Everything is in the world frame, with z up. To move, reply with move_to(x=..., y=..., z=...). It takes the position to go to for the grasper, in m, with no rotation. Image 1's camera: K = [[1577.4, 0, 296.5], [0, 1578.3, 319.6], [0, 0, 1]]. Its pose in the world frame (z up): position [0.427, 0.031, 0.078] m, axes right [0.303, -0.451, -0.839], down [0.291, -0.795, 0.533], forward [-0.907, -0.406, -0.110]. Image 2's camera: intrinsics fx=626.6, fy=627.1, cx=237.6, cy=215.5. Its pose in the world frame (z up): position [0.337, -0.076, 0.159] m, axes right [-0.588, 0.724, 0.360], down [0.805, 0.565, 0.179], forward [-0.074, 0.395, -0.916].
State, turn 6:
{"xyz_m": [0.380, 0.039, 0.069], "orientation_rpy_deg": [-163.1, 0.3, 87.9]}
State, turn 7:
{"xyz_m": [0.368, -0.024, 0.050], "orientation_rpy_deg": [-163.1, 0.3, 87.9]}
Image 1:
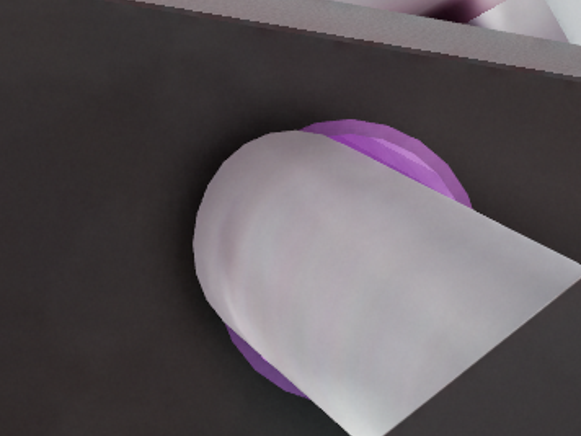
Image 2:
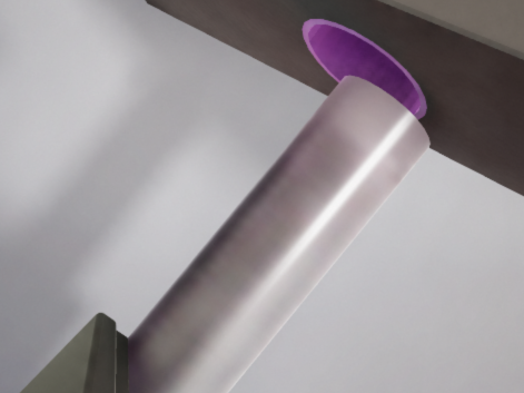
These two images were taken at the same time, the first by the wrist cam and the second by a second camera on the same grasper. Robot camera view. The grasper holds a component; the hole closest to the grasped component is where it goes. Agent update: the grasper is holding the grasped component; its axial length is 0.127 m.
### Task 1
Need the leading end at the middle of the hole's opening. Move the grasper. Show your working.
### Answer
Now at [0.368, -0.024, 0.050]
Move by [-0.003, -0.007, -0.004]
x: 0.368 - 0.003 = 0.365
y: -0.024 - 0.007 = -0.031
z: 0.050 - 0.004 = 0.046
Final answer: move_to(x=0.365, y=-0.031, z=0.046)
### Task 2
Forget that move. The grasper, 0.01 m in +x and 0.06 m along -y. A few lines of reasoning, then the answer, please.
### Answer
Now at [0.368, -0.024, 0.050]
Move by [0.010, -0.060, 0.000]
x: 0.368 + 0.010 = 0.378
y: -0.024 - 0.060 = -0.084
z: 0.050 + 0.000 = 0.050
Final answer: move_to(x=0.378, y=-0.084, z=0.050)
